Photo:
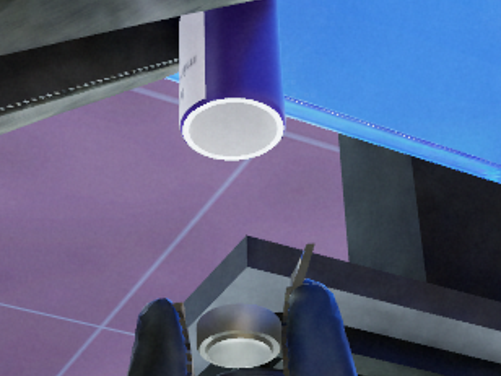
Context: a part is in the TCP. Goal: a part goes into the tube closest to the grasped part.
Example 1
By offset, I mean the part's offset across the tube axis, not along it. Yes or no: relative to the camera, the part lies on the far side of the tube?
No

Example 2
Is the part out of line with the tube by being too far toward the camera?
Yes
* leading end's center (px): (238, 323)
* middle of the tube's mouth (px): (233, 129)
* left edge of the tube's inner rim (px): (188, 130)
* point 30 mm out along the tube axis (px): (237, 354)
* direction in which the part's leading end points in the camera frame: [-0.02, -0.77, 0.64]
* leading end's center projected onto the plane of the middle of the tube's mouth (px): (234, 95)
